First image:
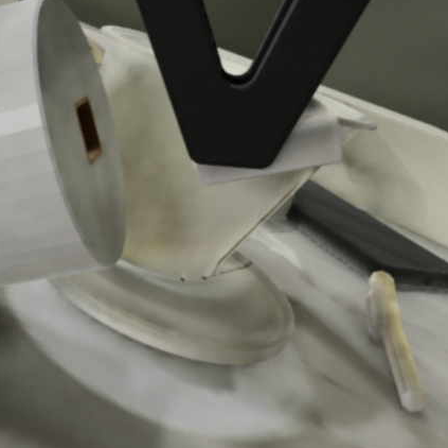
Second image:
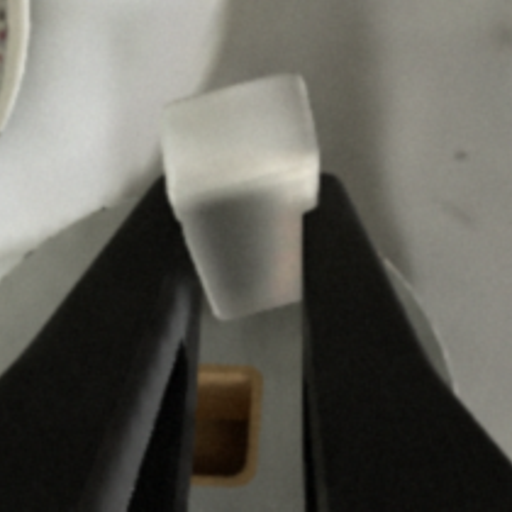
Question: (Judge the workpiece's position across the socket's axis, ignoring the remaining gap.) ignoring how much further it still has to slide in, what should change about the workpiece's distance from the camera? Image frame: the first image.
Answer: make it farther
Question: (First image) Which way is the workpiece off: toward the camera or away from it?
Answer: Toward the camera, 6.2 mm.
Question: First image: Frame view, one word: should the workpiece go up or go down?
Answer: up
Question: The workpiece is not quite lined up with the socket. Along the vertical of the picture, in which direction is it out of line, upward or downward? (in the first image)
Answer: Downward
